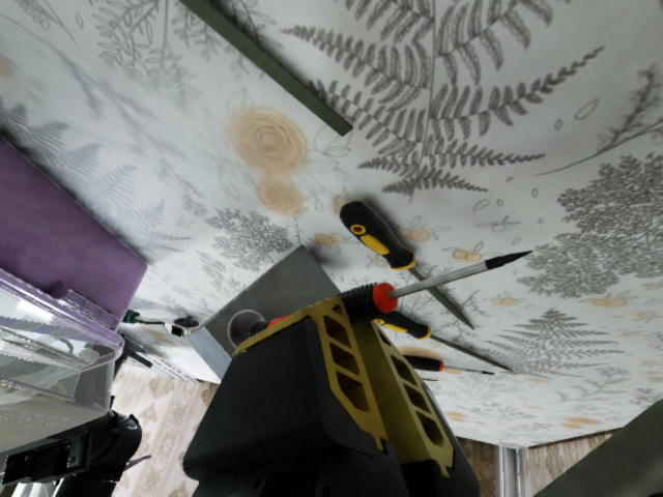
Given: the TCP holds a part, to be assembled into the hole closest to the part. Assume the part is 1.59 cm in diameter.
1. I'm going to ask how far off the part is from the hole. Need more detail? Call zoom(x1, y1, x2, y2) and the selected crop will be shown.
zoom(180, 310, 300, 430)
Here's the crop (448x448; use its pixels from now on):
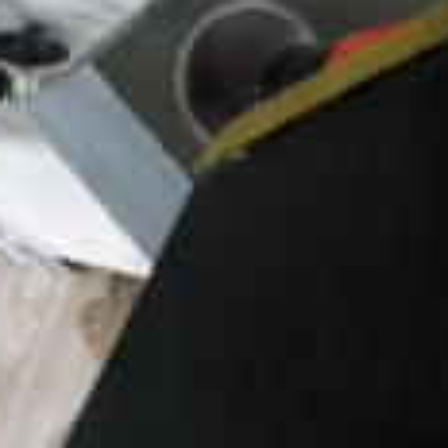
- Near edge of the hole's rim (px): [188, 107]
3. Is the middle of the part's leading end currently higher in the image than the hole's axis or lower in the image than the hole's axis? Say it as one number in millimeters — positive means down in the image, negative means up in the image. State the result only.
5.5
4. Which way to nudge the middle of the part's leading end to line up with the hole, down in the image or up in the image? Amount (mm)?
Up, 5.5 mm
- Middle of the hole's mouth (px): [254, 79]
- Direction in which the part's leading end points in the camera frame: [-0.62, 0.32, 0.71]
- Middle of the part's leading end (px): [300, 100]
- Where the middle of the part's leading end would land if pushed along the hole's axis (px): [274, 110]
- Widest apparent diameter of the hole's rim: 146 px
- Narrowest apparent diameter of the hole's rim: 137 px
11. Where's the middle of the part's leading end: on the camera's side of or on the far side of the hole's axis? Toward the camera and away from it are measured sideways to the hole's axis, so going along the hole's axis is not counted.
Far side
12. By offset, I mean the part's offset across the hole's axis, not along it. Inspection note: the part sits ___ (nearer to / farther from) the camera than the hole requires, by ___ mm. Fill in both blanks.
Farther from, 1.2 mm
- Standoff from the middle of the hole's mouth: 9.7 mm
